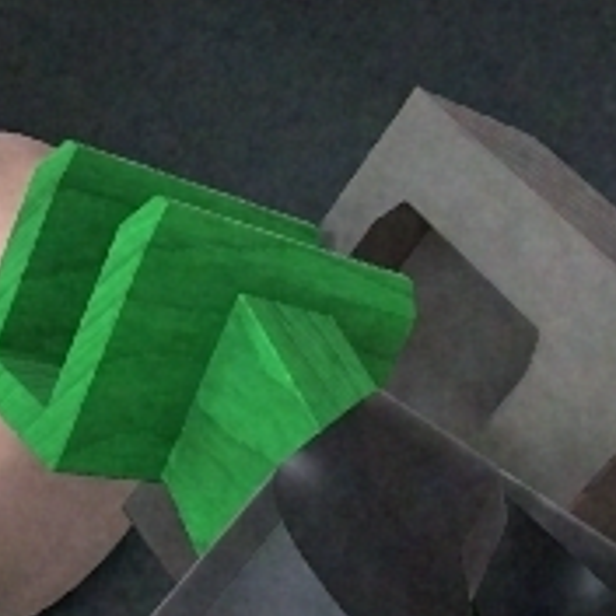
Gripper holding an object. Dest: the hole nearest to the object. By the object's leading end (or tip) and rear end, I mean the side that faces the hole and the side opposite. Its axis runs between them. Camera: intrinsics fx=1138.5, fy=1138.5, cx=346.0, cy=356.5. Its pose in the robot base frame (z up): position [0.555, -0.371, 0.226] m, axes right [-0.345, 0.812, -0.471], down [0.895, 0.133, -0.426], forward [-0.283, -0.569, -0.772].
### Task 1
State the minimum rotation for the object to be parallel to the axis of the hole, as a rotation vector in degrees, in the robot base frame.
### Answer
[-8, 6, 4]

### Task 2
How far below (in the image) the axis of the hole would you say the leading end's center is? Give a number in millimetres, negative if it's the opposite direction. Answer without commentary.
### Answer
-1

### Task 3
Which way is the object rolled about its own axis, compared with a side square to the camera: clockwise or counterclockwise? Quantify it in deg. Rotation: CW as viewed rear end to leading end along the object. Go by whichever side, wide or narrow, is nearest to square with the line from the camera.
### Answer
Clockwise, 15.6°

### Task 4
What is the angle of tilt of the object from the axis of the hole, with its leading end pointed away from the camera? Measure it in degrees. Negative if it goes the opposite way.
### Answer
-8.3

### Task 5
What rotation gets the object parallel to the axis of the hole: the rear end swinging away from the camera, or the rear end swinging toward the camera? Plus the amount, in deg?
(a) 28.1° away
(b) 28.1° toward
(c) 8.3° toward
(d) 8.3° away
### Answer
c

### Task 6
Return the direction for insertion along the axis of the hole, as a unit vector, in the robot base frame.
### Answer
[-0.40, 0.00, -0.91]

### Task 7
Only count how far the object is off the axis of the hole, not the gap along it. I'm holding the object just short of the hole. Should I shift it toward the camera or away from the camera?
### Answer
I should shift it toward the camera.

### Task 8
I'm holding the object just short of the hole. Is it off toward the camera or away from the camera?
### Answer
It's off away from the camera.

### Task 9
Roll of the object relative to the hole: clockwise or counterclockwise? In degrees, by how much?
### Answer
Counterclockwise, 16.5°

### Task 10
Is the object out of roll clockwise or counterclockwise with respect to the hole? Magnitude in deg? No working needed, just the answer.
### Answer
Counterclockwise, 16.5°

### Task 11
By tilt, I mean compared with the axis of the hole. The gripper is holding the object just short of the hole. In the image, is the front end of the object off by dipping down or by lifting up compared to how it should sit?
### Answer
down

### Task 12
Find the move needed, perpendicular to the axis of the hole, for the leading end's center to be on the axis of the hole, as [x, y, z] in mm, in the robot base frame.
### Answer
[0.2, 7.7, -0.1]
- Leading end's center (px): [322, 357]
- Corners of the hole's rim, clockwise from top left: [396, 190], [552, 342], [382, 545], [252, 388]
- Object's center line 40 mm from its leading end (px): [49, 295]
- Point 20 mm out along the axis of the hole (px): [291, 364]
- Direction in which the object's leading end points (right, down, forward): [0.67, 0.16, 0.72]
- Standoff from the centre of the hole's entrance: 4 mm
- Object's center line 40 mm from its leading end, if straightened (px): [80, 345]
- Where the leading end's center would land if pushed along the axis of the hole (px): [339, 358]
